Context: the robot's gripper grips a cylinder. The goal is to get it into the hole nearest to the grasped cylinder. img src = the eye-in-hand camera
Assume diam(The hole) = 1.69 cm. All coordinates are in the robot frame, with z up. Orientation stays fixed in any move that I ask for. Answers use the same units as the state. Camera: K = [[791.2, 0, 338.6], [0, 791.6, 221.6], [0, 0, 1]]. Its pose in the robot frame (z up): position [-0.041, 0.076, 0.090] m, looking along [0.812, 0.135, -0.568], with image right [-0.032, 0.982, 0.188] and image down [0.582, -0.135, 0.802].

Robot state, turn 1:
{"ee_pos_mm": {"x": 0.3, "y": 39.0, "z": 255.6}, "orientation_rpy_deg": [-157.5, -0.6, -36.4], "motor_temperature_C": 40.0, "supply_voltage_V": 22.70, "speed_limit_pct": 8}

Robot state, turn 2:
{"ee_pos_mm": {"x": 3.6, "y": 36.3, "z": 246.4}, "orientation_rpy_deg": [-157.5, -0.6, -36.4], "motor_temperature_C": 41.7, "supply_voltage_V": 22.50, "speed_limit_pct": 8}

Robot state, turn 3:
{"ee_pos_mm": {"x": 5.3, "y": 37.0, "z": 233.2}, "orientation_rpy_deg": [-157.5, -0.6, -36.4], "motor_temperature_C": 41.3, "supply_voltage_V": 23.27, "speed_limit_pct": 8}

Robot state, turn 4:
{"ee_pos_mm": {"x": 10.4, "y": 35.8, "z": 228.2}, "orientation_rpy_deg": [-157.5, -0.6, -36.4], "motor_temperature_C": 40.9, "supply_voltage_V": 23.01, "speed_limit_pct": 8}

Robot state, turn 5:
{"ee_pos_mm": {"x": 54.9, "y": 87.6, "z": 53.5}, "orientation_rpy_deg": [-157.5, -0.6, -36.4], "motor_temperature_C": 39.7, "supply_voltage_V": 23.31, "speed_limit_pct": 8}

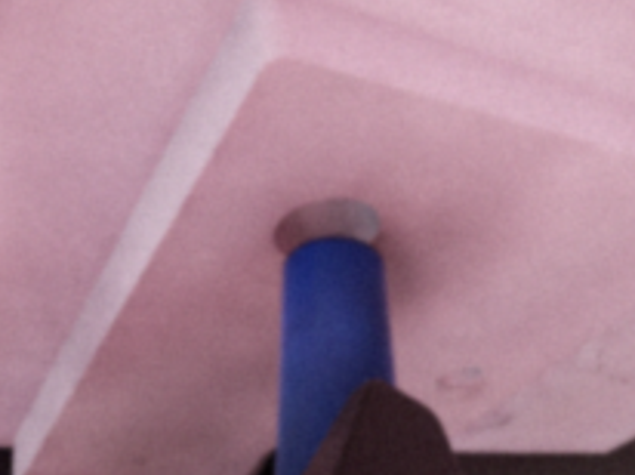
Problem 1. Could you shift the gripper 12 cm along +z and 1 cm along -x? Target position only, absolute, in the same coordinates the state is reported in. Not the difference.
{"x": 44.9, "y": 87.6, "z": 173.5}

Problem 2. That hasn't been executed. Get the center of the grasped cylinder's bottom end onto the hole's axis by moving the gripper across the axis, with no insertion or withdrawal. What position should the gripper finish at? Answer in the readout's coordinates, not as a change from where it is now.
{"x": 55.3, "y": 87.8, "z": 53.5}

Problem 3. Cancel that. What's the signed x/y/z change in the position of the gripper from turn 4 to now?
{"x": 44.5, "y": 51.8, "z": -174.7}
